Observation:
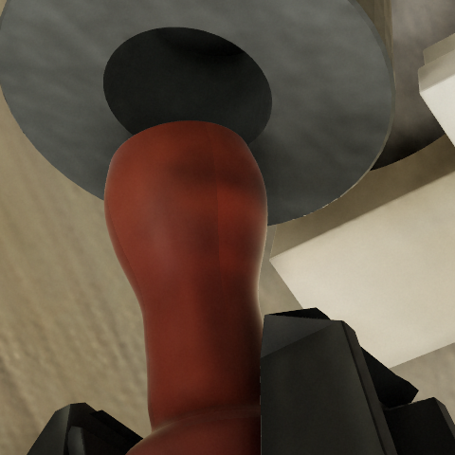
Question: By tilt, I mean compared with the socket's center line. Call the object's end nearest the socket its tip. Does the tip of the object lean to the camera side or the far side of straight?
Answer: It leans to the camera side, by 5°.
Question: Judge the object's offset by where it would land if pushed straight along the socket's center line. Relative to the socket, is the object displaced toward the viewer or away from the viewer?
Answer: Away from the viewer
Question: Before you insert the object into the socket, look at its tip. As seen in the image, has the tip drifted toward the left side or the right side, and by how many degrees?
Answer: The left side, 18 degrees
